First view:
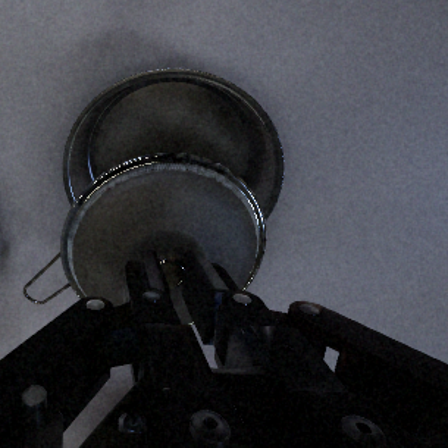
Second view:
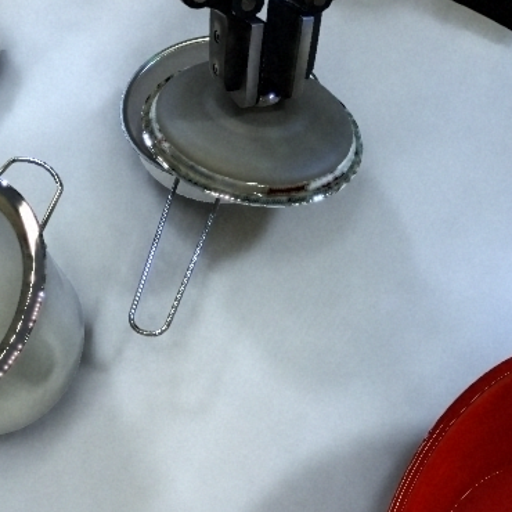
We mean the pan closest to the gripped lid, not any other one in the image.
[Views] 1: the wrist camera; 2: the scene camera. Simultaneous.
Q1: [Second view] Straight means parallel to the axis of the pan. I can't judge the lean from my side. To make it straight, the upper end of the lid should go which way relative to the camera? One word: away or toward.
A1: toward

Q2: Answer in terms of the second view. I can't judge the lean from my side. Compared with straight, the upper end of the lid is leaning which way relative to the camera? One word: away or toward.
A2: away

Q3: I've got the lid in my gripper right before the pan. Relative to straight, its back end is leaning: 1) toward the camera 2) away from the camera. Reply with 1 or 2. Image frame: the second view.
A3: 2

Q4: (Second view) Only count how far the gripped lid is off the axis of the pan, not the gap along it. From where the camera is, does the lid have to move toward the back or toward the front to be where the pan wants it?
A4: back

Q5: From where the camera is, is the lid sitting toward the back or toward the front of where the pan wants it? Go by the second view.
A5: front

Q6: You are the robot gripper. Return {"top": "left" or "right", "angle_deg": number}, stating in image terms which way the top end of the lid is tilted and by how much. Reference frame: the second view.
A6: {"top": "right", "angle_deg": 8}

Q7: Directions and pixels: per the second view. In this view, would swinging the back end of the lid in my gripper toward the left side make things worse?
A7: No

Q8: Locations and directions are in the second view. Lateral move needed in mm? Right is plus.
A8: -14 mm

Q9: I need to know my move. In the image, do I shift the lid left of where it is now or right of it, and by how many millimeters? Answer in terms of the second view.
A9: Left of it, 14 mm

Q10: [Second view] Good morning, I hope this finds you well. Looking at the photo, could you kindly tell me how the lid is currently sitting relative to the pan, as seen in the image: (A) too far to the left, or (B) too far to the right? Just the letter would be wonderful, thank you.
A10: B
